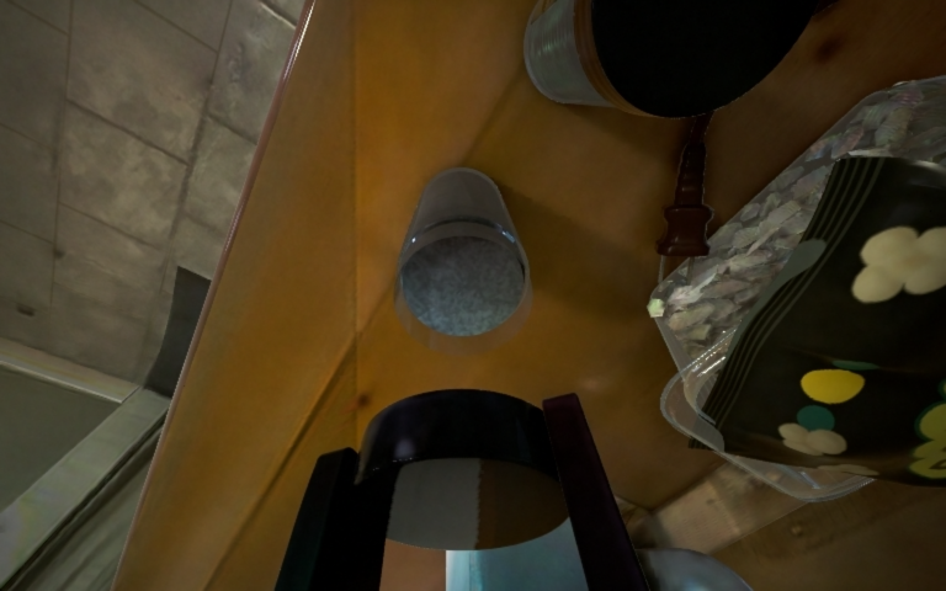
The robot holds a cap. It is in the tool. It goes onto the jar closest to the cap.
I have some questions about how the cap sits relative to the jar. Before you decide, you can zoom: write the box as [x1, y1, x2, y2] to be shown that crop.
[200, 101, 690, 591]
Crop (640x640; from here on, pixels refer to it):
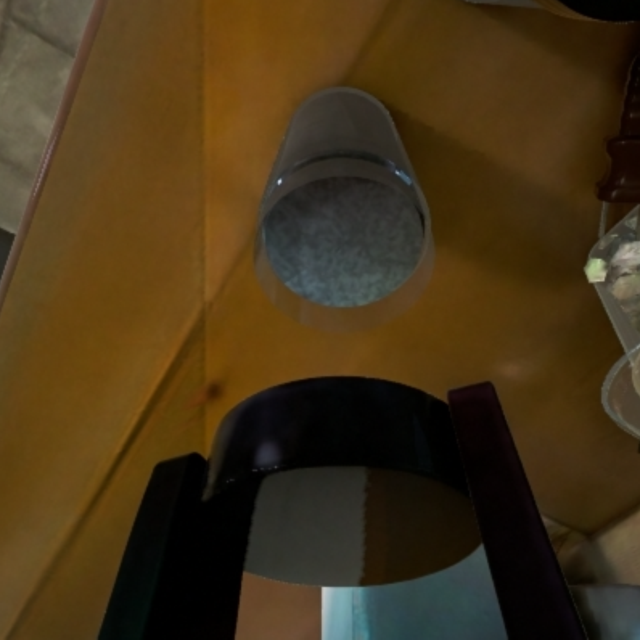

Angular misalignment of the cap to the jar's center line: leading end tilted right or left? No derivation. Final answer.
Right

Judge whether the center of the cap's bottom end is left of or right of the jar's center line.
Left

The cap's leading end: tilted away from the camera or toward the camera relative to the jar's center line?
Toward

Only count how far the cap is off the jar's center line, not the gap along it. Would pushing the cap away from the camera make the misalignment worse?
Yes

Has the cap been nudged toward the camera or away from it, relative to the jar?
Away from it
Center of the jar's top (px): (344, 243)
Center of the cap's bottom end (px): (343, 455)
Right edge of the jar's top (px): (423, 242)
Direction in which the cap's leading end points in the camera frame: [-0.01, -0.61, 0.79]
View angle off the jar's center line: 29°

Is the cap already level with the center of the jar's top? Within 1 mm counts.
No
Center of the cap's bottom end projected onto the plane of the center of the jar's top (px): (341, 309)
